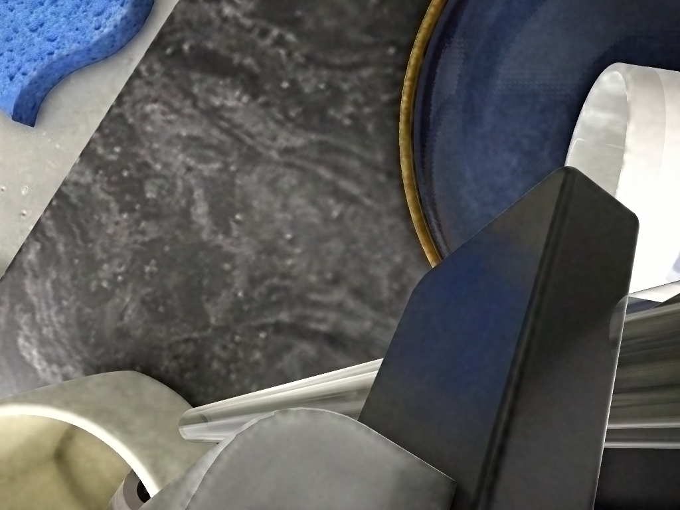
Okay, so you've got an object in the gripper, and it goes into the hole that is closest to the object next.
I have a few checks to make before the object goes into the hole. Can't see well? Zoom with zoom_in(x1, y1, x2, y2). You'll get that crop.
zoom_in(90, 280, 320, 510)
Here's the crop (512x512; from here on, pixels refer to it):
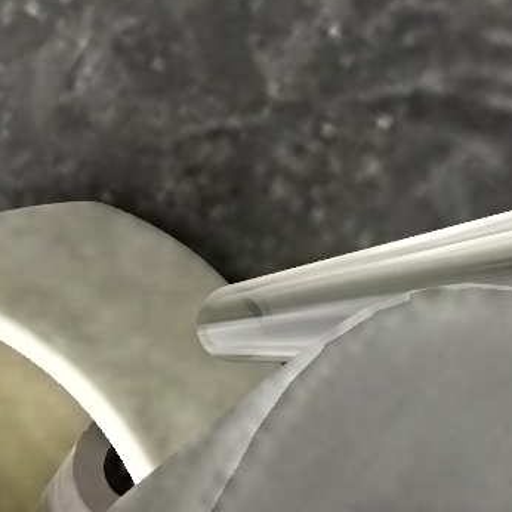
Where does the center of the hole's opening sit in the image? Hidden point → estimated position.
x=137, y=466
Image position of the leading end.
x=234, y=323
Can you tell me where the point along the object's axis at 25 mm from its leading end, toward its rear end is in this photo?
x=266, y=319
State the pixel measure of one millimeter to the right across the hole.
6.0
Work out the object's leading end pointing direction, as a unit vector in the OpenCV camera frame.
[-0.33, 0.23, 0.92]
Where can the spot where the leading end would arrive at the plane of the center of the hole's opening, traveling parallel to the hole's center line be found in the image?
x=126, y=461
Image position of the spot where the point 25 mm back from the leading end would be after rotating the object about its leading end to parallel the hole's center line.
x=287, y=255
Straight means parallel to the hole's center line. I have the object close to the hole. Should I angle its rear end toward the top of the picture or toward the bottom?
Top
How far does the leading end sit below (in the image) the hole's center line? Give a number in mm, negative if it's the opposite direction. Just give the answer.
-0.5
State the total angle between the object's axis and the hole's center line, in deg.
19
